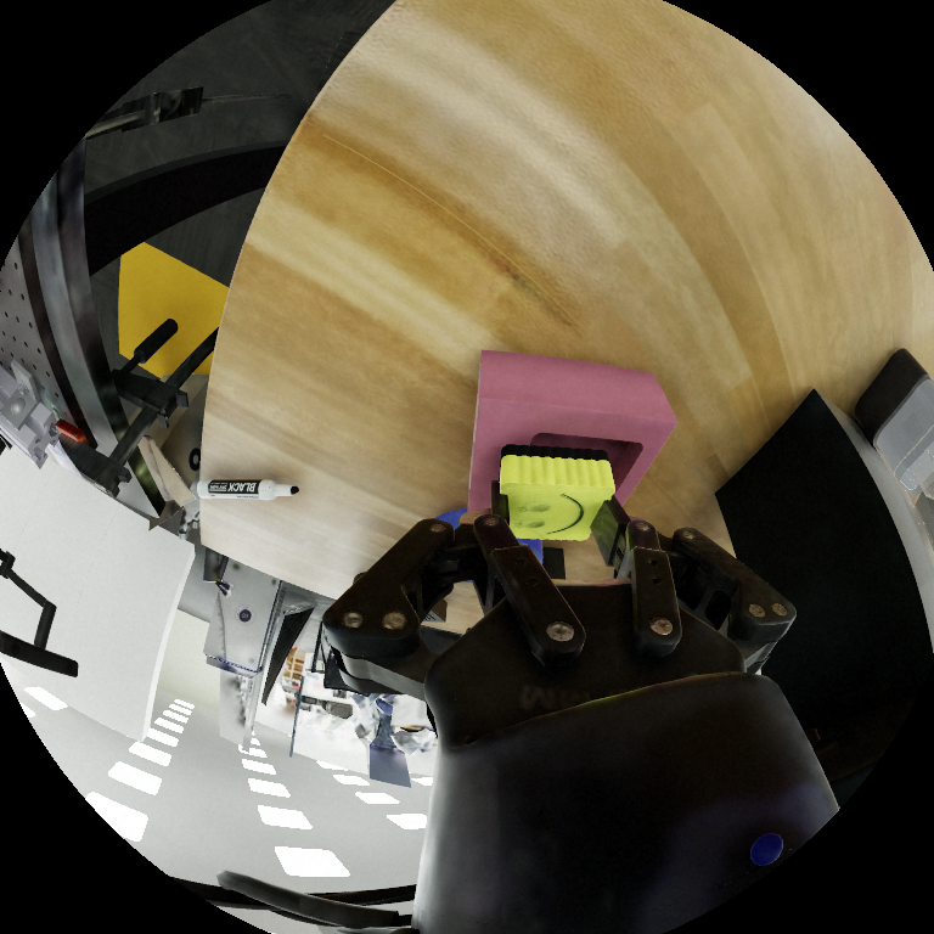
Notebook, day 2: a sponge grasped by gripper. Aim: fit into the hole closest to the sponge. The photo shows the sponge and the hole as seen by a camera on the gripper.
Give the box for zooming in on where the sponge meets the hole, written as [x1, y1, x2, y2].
[380, 290, 730, 640]
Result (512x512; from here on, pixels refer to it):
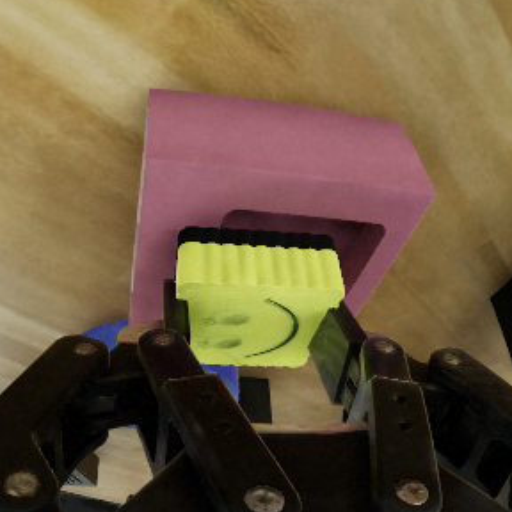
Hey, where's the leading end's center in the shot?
[246, 277]
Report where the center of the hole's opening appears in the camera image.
[287, 271]
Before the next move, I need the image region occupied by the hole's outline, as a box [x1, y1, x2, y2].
[196, 207, 390, 319]
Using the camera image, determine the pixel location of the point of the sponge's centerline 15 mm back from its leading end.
[249, 314]
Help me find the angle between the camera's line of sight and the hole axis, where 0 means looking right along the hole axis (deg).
53°
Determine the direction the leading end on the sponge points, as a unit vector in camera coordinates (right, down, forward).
[0.08, -0.78, 0.62]
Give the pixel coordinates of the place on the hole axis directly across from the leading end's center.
[288, 275]
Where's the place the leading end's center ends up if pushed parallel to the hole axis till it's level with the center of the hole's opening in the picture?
[246, 274]
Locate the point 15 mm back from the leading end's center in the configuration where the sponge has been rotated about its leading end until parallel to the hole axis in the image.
[250, 314]
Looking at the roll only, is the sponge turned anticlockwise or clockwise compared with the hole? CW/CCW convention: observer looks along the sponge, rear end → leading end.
anticlockwise
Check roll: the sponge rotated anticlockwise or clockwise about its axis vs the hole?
anticlockwise
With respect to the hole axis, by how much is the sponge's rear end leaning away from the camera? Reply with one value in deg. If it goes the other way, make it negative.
0
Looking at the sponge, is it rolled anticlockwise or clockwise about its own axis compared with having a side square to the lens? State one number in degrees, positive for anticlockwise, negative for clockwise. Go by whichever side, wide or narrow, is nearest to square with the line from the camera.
-12
